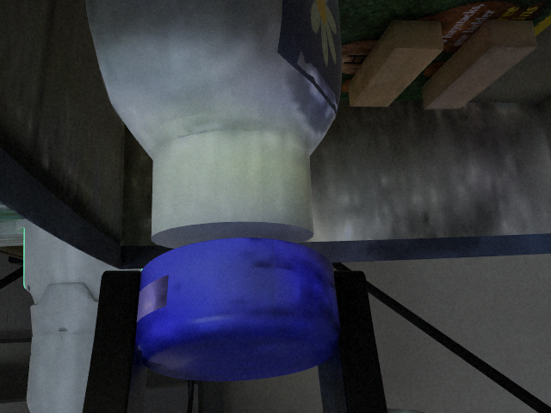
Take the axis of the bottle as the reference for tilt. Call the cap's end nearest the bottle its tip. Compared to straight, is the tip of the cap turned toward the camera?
No
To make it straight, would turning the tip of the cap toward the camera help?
Yes
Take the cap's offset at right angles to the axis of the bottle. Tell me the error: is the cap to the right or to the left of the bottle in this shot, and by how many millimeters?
To the right, 1 millimeter
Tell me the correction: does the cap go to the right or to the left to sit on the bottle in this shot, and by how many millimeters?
To the left, 1 millimeter
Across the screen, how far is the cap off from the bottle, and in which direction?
1 mm to the right
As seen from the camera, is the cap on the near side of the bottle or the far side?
near
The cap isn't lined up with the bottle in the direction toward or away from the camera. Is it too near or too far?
Too near
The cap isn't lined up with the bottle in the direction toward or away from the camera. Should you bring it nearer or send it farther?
Farther
